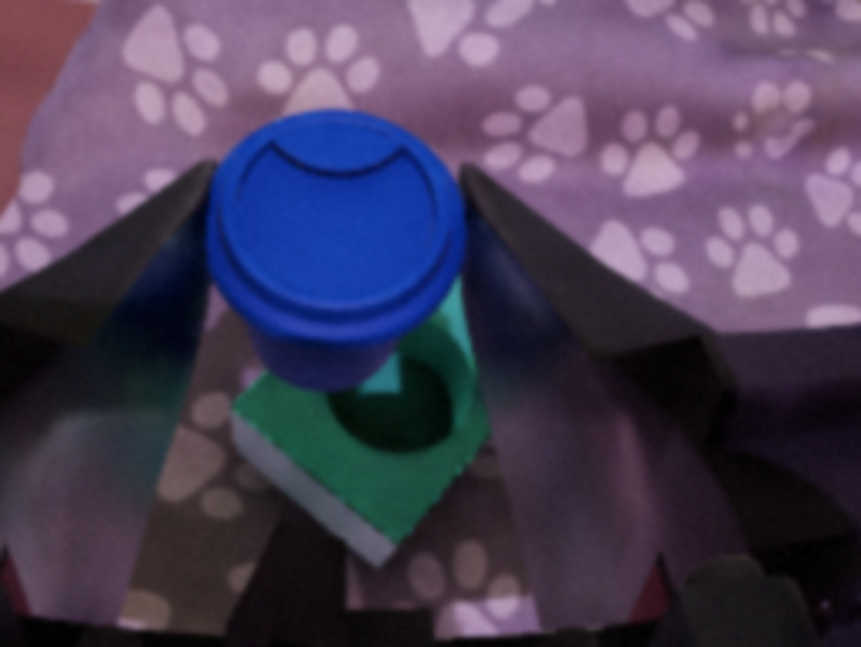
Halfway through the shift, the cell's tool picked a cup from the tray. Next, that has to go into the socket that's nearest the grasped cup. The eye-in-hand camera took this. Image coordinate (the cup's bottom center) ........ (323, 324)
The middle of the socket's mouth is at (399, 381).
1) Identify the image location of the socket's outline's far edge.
(414, 315)

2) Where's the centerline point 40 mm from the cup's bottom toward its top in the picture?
(334, 218)

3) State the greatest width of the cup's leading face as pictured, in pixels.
151 px

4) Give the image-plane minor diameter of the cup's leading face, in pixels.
136 px

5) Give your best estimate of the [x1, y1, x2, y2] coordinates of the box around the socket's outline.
[325, 314, 472, 453]

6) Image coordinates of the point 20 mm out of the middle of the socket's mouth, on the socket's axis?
(410, 353)

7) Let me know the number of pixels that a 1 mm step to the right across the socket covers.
4.3

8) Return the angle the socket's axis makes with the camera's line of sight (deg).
19°

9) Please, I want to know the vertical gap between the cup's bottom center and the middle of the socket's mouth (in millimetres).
48.9 mm

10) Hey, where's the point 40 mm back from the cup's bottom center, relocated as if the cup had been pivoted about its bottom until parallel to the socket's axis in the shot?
(334, 222)

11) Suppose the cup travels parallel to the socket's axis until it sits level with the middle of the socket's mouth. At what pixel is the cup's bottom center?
(314, 400)

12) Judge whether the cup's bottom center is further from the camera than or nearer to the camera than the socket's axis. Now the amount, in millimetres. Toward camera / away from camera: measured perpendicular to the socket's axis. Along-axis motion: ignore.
Nearer, 9.1 mm
